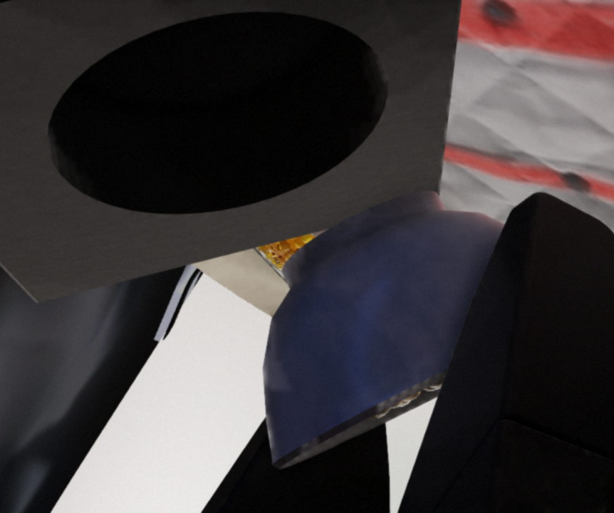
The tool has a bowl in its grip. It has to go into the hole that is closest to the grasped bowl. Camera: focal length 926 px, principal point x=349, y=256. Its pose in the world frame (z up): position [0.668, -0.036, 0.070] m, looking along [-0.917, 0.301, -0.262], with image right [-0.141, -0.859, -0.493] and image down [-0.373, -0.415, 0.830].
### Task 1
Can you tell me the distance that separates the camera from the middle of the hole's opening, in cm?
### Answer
11.5 cm
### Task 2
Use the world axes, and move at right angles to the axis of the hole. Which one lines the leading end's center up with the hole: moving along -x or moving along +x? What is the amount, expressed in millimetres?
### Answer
+x, 4 mm
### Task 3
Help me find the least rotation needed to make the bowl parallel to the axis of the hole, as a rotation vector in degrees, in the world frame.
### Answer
[-10, 8, 8]
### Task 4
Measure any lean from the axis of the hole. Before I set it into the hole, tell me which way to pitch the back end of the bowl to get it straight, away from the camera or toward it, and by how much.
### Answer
Toward the camera by 11°
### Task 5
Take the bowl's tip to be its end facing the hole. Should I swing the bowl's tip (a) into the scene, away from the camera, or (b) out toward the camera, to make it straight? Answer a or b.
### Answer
a
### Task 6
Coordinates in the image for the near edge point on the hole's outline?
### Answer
x=184, y=21
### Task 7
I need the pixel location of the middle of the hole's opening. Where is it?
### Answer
x=224, y=127
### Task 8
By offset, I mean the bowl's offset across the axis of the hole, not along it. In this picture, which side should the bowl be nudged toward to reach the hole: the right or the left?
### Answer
It should be nudged toward the left.
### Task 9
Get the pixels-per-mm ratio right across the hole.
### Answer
8.2
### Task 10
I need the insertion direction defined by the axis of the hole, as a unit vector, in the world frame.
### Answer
[0.00, 0.71, -0.71]
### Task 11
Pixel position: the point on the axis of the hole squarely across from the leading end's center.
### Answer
x=254, y=251
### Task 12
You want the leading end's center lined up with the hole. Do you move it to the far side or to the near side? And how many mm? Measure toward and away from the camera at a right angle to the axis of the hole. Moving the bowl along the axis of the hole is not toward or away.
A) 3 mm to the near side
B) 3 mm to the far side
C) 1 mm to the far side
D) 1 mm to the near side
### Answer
A
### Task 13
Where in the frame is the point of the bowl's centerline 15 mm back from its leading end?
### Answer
x=418, y=348
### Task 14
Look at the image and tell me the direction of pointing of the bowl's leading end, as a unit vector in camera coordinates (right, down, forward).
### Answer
[-0.44, -0.88, 0.20]
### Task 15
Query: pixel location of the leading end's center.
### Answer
x=360, y=235
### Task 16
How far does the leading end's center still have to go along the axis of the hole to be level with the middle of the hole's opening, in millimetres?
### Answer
17 mm
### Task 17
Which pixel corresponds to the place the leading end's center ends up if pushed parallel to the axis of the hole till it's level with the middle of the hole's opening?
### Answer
x=325, y=116
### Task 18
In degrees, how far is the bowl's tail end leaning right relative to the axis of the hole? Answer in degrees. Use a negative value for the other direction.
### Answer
11
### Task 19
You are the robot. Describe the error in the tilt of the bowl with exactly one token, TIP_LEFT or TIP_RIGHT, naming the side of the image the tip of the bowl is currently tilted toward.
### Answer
TIP_LEFT
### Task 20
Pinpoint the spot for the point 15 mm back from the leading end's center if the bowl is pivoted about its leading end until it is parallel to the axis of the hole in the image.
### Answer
x=395, y=351
